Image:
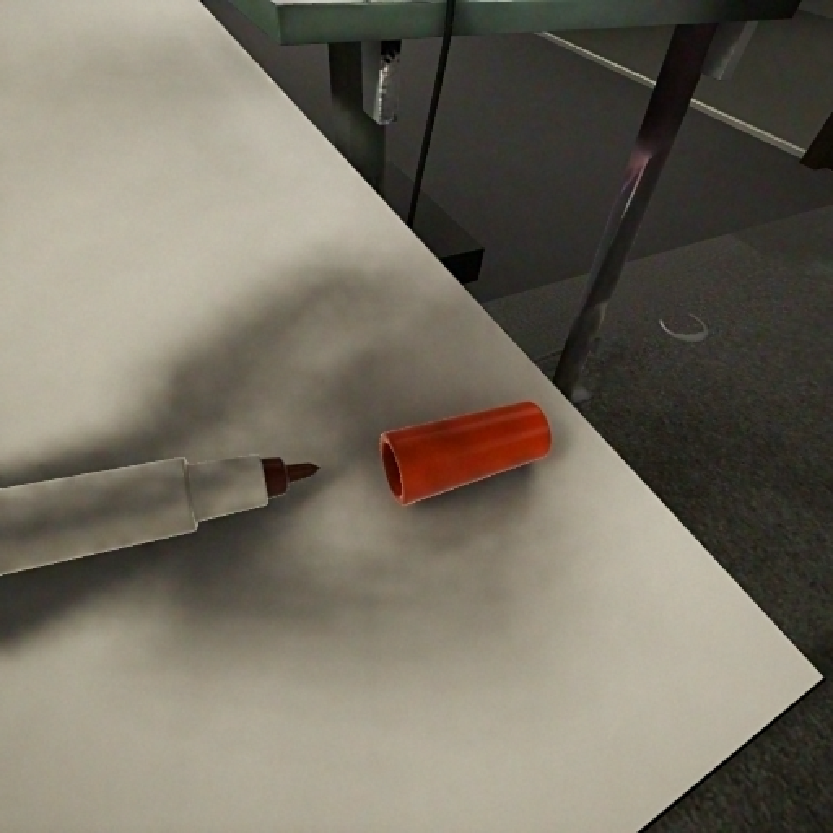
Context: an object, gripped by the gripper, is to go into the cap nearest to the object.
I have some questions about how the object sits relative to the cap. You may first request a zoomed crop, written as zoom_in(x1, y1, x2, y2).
zoom_in(170, 360, 430, 620)
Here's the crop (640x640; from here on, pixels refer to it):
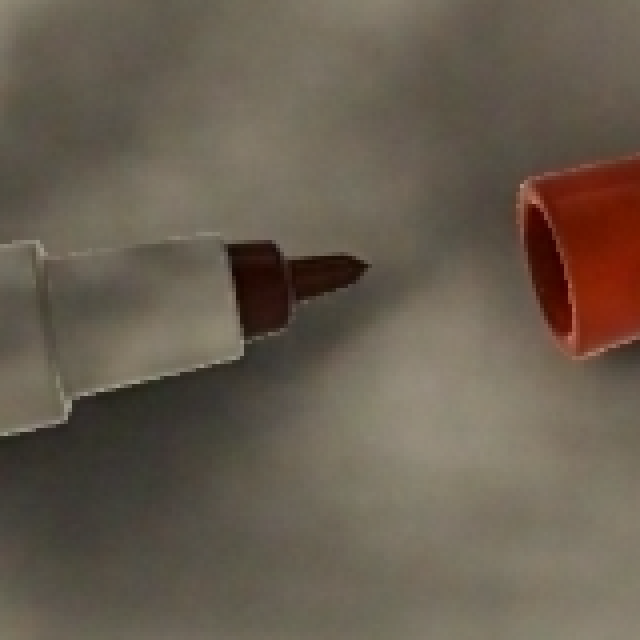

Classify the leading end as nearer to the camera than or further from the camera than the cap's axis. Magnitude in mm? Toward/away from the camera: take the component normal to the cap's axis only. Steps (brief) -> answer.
Leading end at [371, 265], cap at [546, 270]
Gap along the axis ≈ 14.1 mm
Pushed straight in, it lands at [522, 225]
Its miss has a component of 11.9 px further from the camera
Scale that way ≈ 2.38 px/mm
Offset = 11.9 / 2.38 = 5.0 mm
Answer: further, 5.0 mm

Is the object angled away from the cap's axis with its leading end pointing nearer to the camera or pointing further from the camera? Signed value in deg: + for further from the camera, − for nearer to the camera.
4

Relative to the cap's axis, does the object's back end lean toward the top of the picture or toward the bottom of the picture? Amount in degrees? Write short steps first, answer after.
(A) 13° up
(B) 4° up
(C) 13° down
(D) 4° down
Leading end at [371, 265]
20 mm back along its center line: [133, 313]
If it were straight, that would be at [137, 328]
The difference has a component of 15.1 px toward the top of the picture
At about 11.98 px/mm, that's 15.1 / 11.98 = 1.3 mm
Its back end leans asin(1.3 / 20) = 4° that way, so its leading end points toward the bottom of the picture
Answer: B

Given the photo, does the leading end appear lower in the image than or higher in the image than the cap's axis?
higher

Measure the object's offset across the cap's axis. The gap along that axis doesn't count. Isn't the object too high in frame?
Yes

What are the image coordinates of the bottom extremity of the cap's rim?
[564, 336]

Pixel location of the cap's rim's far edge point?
[532, 272]

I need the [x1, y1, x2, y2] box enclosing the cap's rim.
[524, 204, 570, 336]

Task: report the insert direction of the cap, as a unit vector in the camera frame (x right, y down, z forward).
[0.93, -0.23, 0.29]

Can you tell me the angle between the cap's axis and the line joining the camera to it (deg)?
77°

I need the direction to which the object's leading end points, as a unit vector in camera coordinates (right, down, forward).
[0.92, -0.16, 0.36]

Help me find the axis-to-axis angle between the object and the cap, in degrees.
6°
